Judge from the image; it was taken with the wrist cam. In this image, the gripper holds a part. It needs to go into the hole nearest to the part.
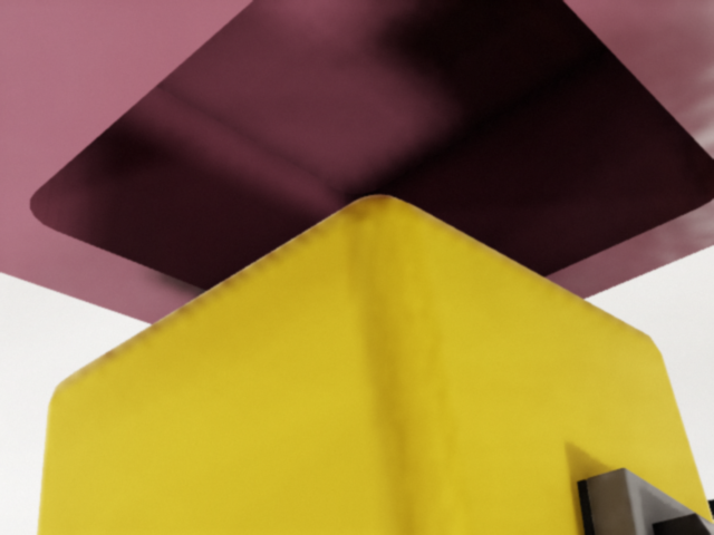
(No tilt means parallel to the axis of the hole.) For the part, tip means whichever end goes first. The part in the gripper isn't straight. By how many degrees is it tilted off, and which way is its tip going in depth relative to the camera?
2°, tip toward the camera
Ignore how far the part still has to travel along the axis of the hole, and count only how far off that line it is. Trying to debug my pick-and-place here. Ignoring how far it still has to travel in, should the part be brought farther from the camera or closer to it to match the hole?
Closer
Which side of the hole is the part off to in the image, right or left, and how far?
Left, 6 mm
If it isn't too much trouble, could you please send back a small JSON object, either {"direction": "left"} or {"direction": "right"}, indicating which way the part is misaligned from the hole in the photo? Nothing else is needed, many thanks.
{"direction": "left"}
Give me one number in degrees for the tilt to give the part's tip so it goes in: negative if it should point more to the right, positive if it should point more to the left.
-2°
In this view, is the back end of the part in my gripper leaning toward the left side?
No
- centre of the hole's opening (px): [385, 200]
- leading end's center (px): [359, 350]
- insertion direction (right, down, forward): [-0.06, -0.86, 0.51]
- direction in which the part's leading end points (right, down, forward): [-0.10, -0.87, 0.49]
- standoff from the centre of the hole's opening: 12 mm
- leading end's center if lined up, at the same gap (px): [393, 275]
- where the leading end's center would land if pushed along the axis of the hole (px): [354, 282]
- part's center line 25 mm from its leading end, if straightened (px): [371, 511]
